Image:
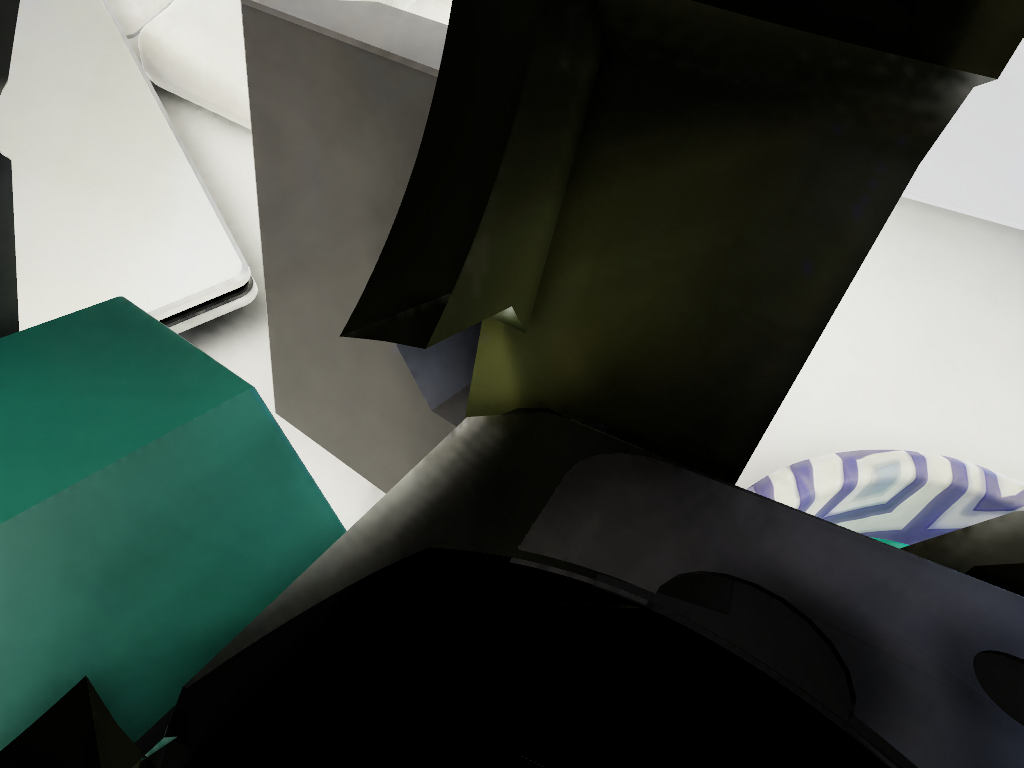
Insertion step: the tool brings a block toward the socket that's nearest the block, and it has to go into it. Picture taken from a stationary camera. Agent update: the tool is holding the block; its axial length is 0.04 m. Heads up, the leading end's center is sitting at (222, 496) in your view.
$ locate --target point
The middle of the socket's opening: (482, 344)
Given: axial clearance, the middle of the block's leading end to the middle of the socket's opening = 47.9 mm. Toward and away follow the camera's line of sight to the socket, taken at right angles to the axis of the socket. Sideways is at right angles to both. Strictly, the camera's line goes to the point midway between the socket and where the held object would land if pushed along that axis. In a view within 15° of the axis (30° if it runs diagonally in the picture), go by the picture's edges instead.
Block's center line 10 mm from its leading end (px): (114, 568)
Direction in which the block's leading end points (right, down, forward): [0.55, -0.46, 0.70]
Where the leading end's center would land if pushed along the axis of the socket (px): (508, 317)
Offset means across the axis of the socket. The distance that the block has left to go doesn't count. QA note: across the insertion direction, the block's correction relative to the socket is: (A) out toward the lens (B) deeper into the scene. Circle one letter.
B
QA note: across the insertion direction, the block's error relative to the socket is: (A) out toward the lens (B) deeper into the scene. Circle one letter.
A
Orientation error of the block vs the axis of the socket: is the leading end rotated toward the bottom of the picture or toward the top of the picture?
Up
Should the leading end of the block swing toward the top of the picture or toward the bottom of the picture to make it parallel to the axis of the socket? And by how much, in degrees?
Down, 2°
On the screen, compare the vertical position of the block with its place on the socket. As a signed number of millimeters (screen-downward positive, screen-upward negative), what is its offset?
-1.3 mm
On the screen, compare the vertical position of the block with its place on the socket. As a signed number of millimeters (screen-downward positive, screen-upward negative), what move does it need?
+1.3 mm
